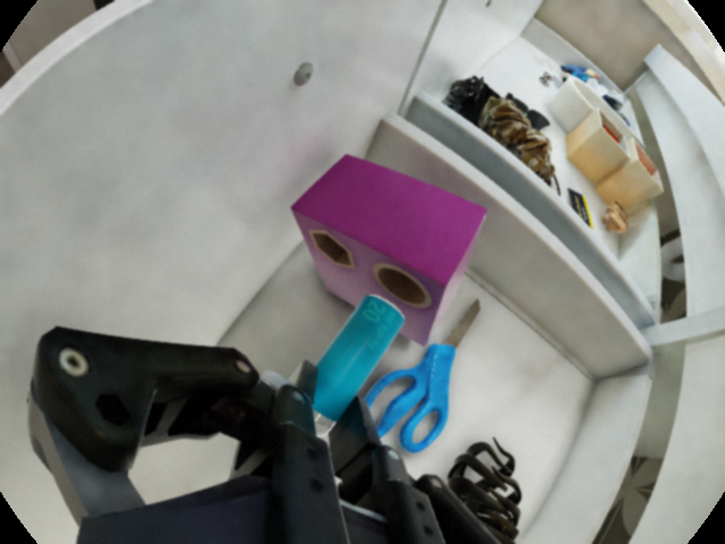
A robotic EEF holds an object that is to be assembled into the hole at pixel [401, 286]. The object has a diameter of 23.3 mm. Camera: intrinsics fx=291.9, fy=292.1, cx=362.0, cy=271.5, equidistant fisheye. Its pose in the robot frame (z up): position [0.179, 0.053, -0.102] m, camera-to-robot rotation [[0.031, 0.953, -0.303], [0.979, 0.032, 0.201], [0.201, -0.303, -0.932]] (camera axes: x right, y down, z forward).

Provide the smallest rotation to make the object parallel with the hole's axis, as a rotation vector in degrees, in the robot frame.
[0, -1, 0]
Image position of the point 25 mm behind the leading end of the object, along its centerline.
(357, 348)
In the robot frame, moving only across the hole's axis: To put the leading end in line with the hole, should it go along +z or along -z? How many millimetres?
+z, 15.6 mm
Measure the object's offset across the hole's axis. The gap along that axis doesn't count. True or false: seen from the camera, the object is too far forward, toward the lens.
False
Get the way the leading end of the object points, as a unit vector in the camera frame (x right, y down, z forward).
[0.56, -0.75, 0.35]
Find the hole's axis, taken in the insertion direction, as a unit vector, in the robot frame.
[-0.80, 0.60, 0.00]
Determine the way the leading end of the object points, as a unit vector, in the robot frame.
[-0.80, 0.59, 0.01]
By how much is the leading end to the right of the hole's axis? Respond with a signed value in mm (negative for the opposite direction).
-0.4
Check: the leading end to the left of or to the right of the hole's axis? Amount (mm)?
left, 0.4 mm
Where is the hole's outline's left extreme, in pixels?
(378, 271)
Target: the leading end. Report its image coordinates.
(386, 306)
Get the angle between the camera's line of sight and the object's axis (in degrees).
72°
